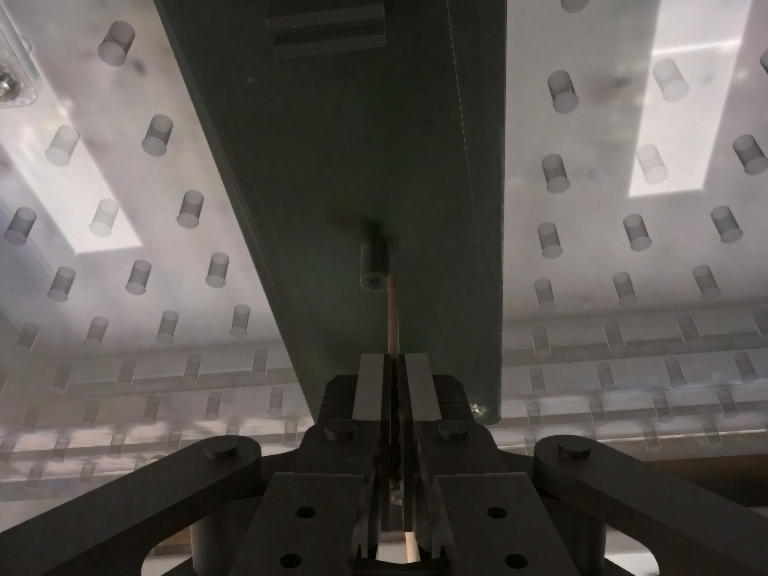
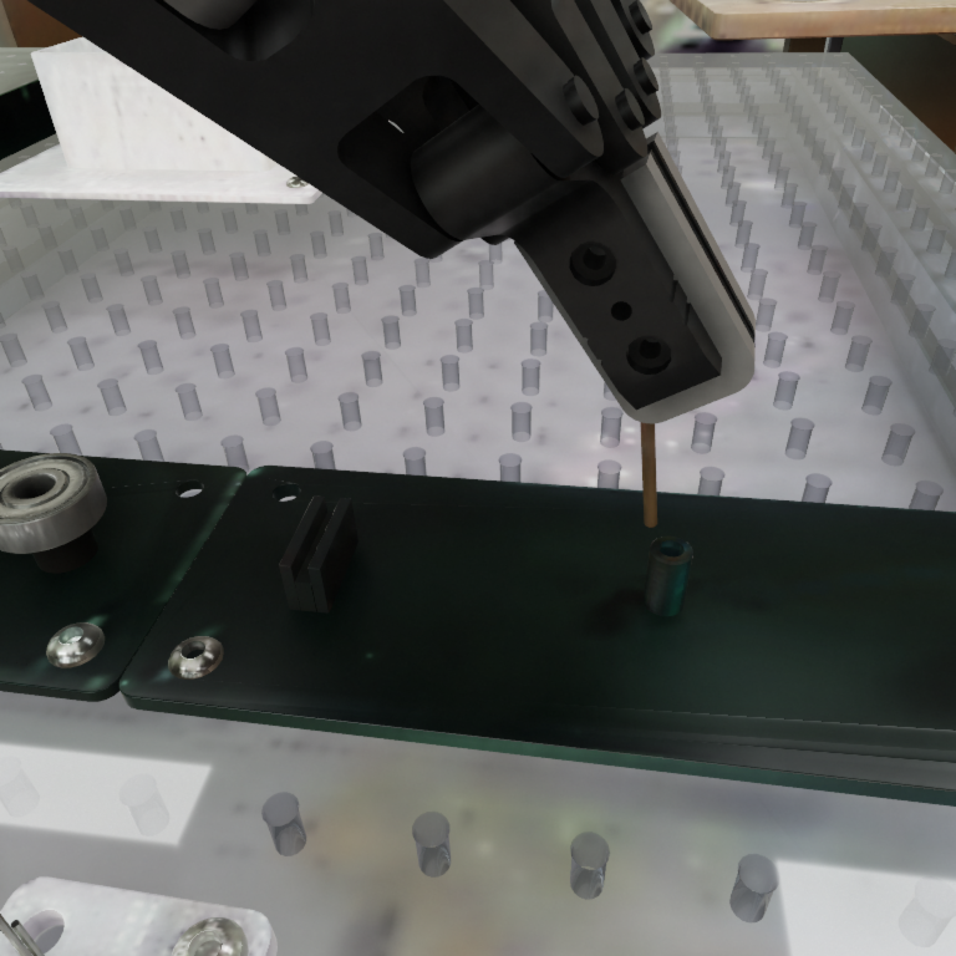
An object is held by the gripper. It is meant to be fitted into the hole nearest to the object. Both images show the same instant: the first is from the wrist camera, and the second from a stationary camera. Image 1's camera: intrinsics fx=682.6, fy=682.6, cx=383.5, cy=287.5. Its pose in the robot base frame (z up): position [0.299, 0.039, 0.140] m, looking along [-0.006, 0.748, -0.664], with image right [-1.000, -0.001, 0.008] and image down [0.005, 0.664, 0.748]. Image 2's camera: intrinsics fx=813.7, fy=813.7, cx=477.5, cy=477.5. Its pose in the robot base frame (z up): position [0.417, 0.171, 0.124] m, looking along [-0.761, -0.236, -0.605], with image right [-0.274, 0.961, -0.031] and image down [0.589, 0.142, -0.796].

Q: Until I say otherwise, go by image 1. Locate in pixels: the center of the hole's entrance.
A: [375, 283]

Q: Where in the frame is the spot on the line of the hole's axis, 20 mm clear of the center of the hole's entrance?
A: [375, 345]

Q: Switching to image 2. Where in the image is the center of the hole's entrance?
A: [671, 548]

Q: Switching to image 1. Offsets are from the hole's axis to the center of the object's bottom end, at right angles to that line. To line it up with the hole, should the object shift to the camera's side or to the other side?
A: the other side

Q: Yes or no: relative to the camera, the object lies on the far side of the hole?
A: No

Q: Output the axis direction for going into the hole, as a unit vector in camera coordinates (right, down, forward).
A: [-0.01, -0.75, 0.66]

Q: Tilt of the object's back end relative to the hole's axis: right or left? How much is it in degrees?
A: 0 degrees

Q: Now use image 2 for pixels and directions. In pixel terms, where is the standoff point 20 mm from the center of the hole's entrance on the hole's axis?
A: [684, 461]

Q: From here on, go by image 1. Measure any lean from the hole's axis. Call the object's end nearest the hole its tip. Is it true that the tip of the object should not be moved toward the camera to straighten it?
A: No

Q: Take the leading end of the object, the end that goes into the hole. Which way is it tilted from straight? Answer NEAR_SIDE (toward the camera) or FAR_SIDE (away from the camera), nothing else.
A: FAR_SIDE

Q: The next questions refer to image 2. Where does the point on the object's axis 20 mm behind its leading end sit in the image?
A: [648, 436]

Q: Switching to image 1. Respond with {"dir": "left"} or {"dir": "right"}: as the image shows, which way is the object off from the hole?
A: {"dir": "right"}

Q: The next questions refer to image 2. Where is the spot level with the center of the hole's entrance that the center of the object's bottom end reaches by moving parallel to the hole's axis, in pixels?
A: [650, 529]

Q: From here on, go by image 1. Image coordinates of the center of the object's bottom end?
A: [392, 276]

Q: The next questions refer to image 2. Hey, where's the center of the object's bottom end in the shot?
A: [650, 523]

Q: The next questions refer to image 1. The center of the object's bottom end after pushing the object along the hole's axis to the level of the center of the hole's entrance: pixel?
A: [392, 272]
